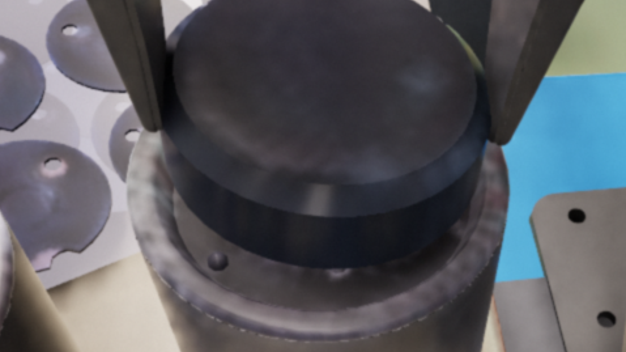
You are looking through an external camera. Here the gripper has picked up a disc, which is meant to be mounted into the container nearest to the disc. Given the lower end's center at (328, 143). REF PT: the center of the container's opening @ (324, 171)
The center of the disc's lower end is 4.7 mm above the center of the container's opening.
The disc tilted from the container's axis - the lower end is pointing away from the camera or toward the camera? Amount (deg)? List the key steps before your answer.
If it were straight, the disc would be seen about 41° from end-on
It's seen about 43° from end-on
Its tail end leans 43 - 41 = 2° away from the camera, so its lower end points toward the camera
Answer: Toward, 2°

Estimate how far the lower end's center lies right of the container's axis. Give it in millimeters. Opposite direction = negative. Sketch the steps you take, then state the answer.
Lower end at (328, 143), container at (324, 171)
Gap along the axis ≈ 4.7 mm
Pushed straight in, it lands at (329, 160)
Its miss has a component of 6.1 px right
Scale that way ≈ 5.3 px/mm
Offset = 6.1 / 5.3 = 1.2 mm
Answer: 1.2

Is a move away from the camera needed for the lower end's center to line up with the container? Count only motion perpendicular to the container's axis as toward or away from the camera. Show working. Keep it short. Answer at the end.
Lower end at (328, 143), container at (324, 171)
Gap along the axis ≈ 4.7 mm
Pushed straight in, it lands at (329, 160)
Its miss has a component of 10.8 px away from the camera
Scale that way ≈ 4.06 px/mm
Offset = 10.8 / 4.06 = 2.7 mm
Answer: No

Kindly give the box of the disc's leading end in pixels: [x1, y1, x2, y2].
[164, 37, 480, 269]

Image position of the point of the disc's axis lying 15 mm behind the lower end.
(329, 83)

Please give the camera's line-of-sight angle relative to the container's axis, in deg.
40°
